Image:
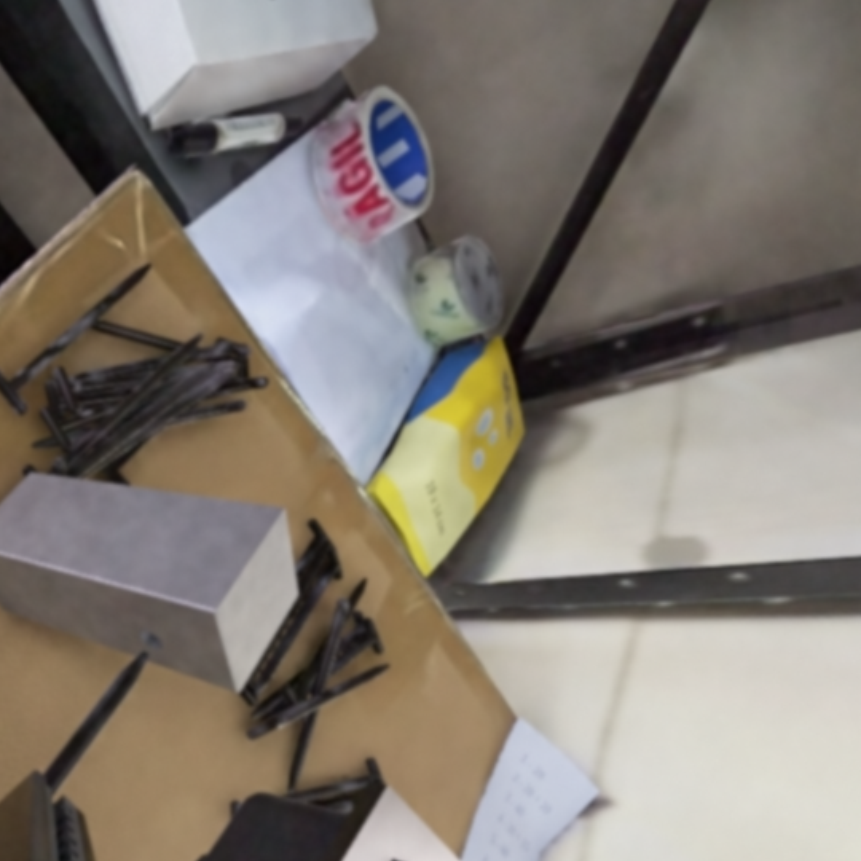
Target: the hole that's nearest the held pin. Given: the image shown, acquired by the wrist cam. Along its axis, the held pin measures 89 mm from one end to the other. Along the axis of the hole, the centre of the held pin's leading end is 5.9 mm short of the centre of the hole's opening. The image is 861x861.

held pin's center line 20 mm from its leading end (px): (103,710)
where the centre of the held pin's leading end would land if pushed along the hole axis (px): (158,635)
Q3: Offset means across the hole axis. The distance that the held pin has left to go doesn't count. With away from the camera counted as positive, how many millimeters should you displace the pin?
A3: 4.2 mm
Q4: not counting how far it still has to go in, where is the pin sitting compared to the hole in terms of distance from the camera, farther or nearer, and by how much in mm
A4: nearer, 4.2 mm
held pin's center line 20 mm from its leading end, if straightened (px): (104,712)
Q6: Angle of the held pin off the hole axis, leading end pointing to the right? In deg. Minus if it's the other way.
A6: 1
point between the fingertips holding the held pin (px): (22,828)
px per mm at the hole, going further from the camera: 1.7
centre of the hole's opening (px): (151,640)
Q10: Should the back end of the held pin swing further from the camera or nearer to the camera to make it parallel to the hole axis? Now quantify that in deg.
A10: 1° further
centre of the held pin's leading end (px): (146,652)
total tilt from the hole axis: 2°
